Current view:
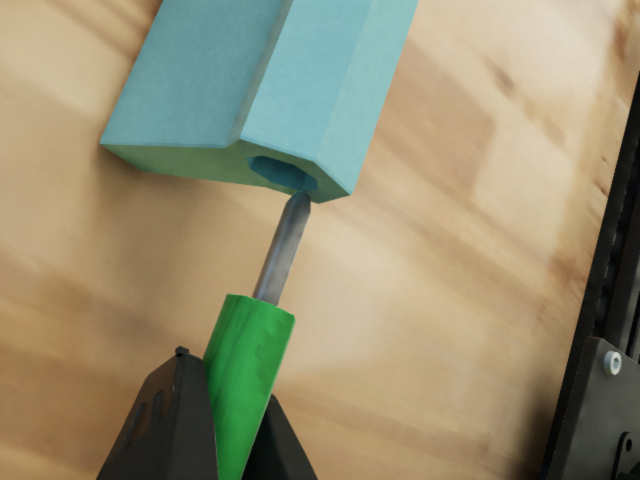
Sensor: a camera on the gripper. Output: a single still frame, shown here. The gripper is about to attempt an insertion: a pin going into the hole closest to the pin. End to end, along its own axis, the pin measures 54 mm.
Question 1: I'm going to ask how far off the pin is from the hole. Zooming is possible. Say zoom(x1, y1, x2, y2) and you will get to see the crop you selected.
zoom(70, 70, 420, 420)
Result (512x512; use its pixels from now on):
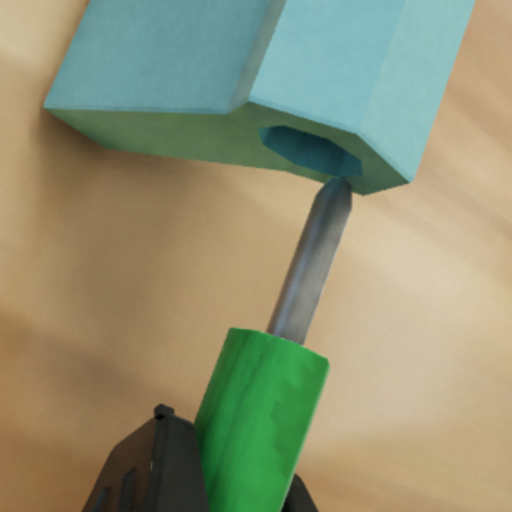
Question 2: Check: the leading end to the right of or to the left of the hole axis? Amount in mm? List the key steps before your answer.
Leading end at (341, 181), hole at (310, 152)
Gap along the axis ≈ 0.6 mm
Pushed straight in, it lands at (342, 177)
Its miss has a component of 38.7 px to the right
Scale that way ≈ 7.73 px/mm
Offset = 38.7 / 7.73 = 5.0 mm
Final answer: 5.0 mm right
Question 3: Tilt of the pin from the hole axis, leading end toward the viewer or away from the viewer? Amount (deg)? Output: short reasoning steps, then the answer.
If it were straight, the pin would be seen about 73° from end-on
It's seen about 71° from end-on
Its back end leans 73 - 71 = 2° toward the viewer, so its leading end points away from the viewer
Final answer: 2 degrees away
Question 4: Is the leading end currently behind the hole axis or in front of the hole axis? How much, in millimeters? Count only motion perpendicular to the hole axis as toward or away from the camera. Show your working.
Leading end at (341, 181), hole at (310, 152)
Gap along the axis ≈ 0.6 mm
Pushed straight in, it lands at (342, 177)
Its miss has a component of 12.0 px away from the viewer
Scale that way ≈ 2.31 px/mm
Offset = 12.0 / 2.31 = 5.2 mm
Final answer: 5.2 mm behind
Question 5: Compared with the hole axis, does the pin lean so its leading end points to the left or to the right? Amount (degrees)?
0 degrees
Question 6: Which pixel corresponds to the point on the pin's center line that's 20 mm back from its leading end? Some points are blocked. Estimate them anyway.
(290, 322)
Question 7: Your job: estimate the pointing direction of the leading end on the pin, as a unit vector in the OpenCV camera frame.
[0.32, -0.91, 0.27]
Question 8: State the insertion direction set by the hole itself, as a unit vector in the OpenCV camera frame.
[0.32, -0.92, 0.24]
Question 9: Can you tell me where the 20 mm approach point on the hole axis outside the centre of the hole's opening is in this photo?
(256, 298)
